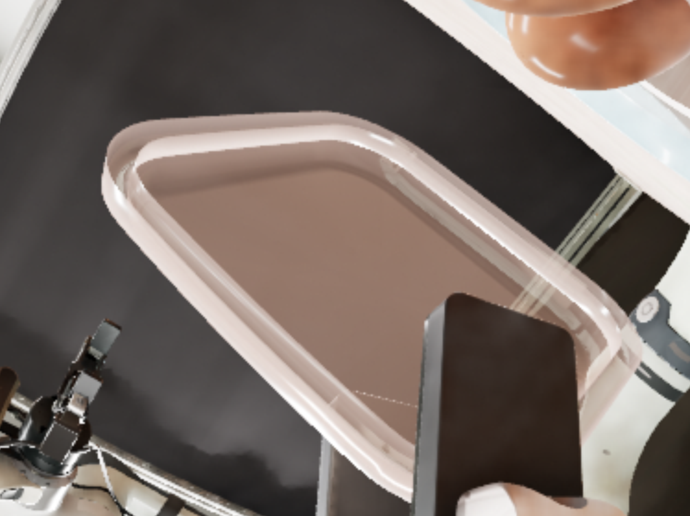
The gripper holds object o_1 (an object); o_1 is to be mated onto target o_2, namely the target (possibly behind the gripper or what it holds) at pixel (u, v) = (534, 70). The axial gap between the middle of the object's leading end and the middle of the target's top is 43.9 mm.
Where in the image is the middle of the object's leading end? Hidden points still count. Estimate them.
[407, 246]

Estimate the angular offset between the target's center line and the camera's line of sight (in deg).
85

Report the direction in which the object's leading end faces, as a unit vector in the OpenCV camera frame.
[0.50, -0.76, -0.41]

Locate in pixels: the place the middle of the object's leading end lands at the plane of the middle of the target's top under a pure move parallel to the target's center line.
[540, 75]

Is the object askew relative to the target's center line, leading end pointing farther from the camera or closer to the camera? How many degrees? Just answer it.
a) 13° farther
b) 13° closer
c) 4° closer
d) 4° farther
b

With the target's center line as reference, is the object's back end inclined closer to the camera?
no

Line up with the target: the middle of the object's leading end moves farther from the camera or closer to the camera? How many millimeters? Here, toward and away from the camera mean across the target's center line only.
Hard to tell from this view: somewhere between 14.0 mm closer and 5.0 mm farther. I'd look again from closer, or from another side.

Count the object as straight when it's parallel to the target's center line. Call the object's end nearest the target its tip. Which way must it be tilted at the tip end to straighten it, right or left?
right

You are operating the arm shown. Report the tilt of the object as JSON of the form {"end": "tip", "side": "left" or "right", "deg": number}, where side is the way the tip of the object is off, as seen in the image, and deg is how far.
{"end": "tip", "side": "left", "deg": 7}

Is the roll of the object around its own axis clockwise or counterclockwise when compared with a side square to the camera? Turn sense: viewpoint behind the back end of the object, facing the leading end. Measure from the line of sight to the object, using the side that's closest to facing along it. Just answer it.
counterclockwise
